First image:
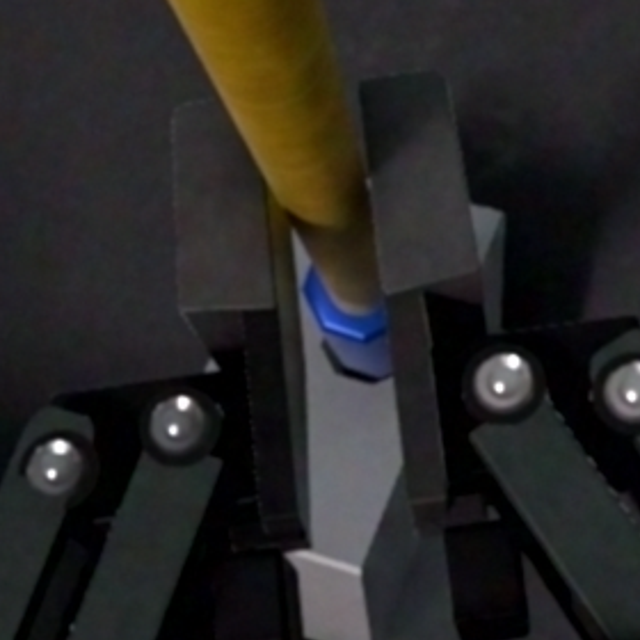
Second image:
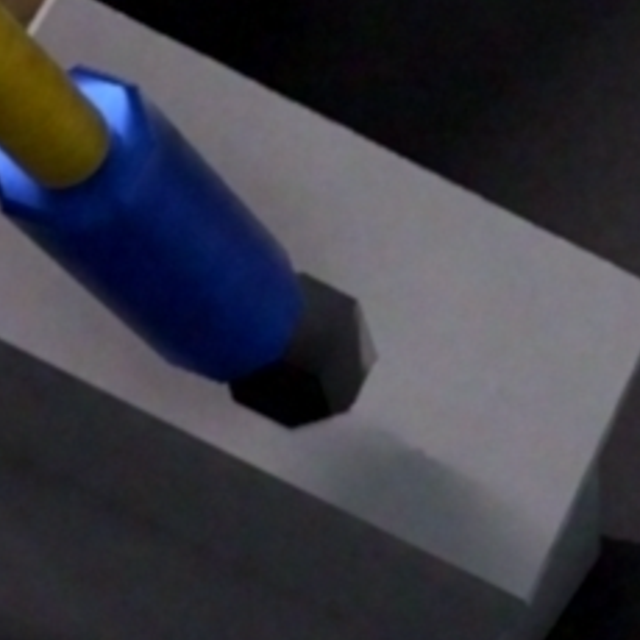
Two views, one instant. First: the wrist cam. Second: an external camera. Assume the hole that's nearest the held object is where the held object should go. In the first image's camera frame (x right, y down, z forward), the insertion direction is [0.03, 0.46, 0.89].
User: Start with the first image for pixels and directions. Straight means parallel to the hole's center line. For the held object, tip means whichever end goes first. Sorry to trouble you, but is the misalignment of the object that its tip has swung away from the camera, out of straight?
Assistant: Yes
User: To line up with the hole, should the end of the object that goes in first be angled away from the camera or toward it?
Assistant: toward
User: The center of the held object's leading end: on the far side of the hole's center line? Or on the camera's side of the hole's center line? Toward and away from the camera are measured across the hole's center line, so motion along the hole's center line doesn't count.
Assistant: Camera's side
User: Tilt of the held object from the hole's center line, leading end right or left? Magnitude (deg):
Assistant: 2° right
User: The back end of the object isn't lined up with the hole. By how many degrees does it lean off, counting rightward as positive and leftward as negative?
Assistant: -2°
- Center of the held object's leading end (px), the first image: x=377, y=328
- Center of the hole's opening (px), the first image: x=370, y=341
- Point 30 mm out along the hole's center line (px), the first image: x=359, y=229
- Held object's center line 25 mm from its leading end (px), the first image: x=368, y=303
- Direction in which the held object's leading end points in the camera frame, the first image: [0.03, 0.04, 1.00]
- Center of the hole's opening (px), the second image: x=296, y=349
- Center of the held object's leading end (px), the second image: x=232, y=311
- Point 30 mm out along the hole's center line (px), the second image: x=339, y=257
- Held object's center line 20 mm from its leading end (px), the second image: x=158, y=237
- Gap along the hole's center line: 16 mm
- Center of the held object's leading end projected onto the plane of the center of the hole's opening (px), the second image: x=215, y=358
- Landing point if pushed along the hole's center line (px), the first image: x=382, y=382
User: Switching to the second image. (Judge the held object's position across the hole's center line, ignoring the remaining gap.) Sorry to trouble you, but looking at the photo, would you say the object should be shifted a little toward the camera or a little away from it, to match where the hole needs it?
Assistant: away
